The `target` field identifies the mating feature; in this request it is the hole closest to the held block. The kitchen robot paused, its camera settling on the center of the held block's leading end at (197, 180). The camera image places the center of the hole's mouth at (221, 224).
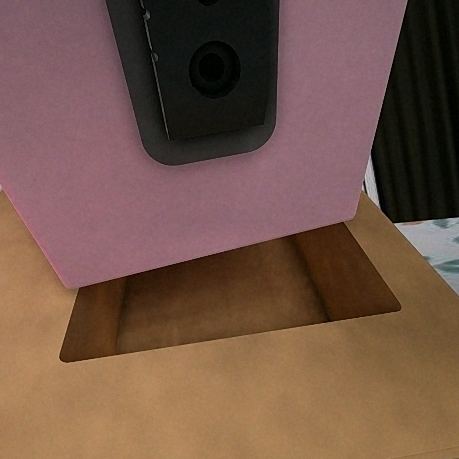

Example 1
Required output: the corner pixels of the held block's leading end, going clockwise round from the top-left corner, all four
(95, 152), (263, 123), (361, 224), (66, 293)
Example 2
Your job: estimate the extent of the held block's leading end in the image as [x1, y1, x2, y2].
[66, 123, 361, 293]
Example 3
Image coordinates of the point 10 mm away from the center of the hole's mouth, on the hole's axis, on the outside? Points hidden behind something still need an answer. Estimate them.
(221, 195)
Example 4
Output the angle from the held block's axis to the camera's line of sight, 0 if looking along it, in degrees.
60°
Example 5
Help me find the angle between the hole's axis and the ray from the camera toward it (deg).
51°
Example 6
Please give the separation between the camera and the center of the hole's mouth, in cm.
9.1 cm
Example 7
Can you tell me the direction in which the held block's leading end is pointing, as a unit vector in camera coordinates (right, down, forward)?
[0.08, 0.78, 0.62]
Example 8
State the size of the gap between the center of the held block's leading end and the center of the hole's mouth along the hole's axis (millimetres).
6.1 mm
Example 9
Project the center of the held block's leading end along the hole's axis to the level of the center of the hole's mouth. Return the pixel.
(198, 196)
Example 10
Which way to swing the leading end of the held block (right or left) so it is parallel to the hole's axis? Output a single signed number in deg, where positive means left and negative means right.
+5
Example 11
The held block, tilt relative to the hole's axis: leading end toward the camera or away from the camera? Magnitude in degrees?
0°
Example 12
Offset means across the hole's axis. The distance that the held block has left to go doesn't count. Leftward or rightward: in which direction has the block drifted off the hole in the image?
Leftward
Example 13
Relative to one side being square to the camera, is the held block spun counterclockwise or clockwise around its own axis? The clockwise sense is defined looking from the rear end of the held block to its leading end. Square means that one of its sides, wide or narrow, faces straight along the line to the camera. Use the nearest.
Counterclockwise
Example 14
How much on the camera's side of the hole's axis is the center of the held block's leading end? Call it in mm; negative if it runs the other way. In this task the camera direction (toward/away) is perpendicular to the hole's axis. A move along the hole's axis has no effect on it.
-15.6
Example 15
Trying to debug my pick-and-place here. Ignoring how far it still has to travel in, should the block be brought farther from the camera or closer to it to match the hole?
Closer
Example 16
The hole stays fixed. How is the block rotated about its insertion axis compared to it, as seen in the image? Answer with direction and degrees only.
counterclockwise 6 degrees
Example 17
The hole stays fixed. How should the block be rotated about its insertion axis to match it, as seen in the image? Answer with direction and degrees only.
clockwise 6 degrees
